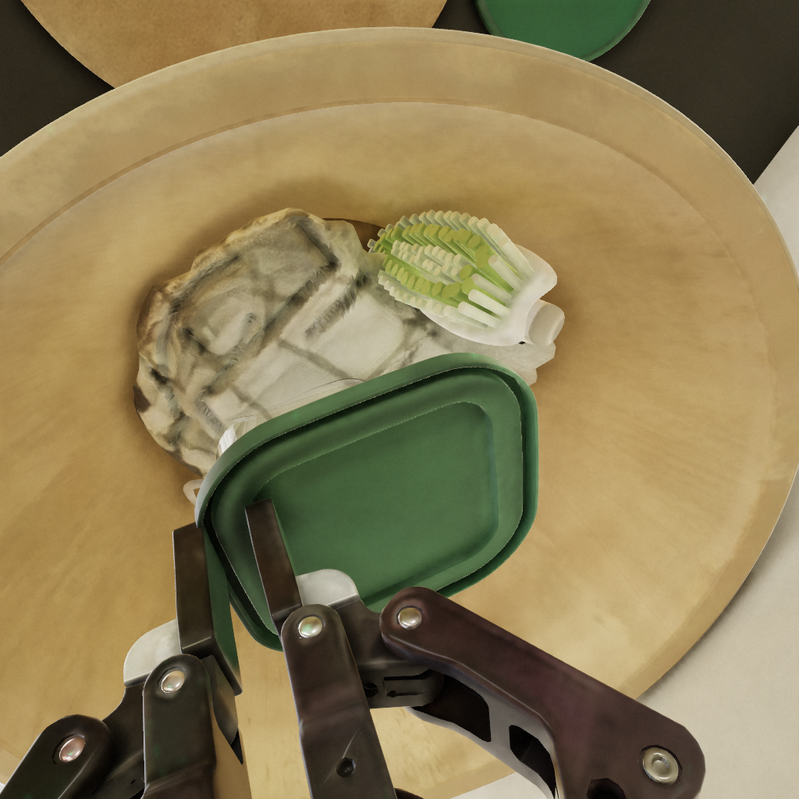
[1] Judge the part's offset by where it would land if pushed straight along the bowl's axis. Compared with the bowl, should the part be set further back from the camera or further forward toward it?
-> Further back

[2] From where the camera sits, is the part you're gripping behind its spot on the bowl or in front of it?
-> In front

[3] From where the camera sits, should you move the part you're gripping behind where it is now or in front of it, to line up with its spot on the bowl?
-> Behind

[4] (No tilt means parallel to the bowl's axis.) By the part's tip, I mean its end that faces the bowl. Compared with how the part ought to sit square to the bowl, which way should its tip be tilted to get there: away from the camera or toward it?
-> Away from the camera

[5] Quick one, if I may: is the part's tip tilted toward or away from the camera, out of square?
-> Toward

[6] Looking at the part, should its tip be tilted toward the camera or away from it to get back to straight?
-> away

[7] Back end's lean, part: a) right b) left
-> a

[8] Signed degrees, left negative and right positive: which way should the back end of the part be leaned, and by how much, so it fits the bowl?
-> -7.9°
